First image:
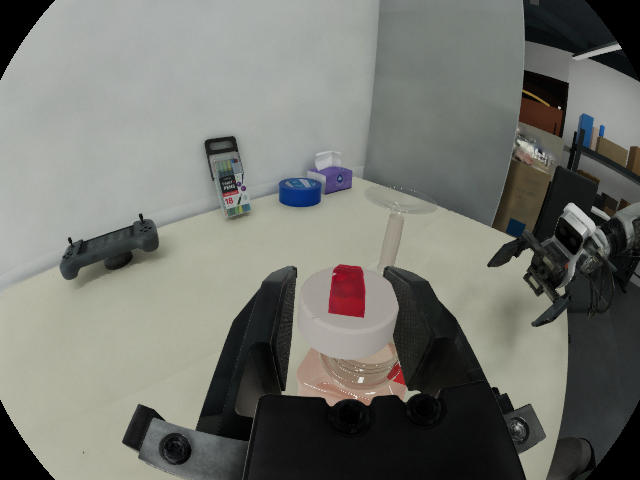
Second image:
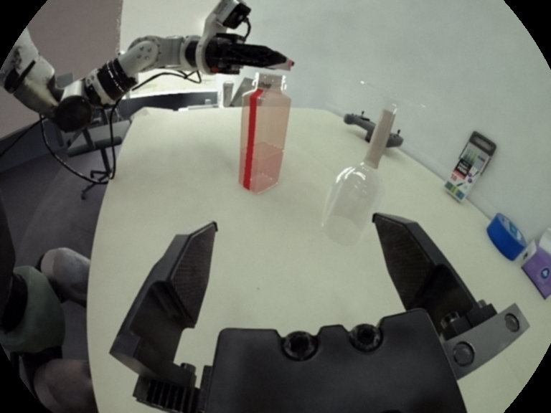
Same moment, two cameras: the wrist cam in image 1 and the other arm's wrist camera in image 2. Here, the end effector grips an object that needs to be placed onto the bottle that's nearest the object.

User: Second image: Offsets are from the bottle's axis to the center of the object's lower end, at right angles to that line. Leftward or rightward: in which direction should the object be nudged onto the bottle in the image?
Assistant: Leftward
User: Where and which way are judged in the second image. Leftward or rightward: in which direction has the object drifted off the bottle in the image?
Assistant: Rightward
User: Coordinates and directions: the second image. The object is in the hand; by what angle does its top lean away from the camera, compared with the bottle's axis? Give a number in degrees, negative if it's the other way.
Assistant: 1
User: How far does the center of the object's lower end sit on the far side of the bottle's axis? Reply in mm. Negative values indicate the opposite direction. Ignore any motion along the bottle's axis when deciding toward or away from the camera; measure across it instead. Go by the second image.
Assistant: 9.8
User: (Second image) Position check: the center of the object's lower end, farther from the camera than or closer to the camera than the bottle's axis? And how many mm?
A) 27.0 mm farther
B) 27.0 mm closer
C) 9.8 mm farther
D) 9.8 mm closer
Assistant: C
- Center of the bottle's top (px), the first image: [368, 332]
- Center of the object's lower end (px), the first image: [346, 319]
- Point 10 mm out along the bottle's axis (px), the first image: [372, 317]
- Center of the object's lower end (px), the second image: [274, 68]
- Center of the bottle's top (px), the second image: [271, 74]
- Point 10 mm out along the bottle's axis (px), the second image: [272, 66]
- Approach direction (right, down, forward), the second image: [-0.14, 0.77, 0.62]
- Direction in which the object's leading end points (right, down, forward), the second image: [-0.16, 0.78, 0.60]
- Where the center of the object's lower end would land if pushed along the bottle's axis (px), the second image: [274, 74]
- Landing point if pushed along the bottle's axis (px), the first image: [344, 331]
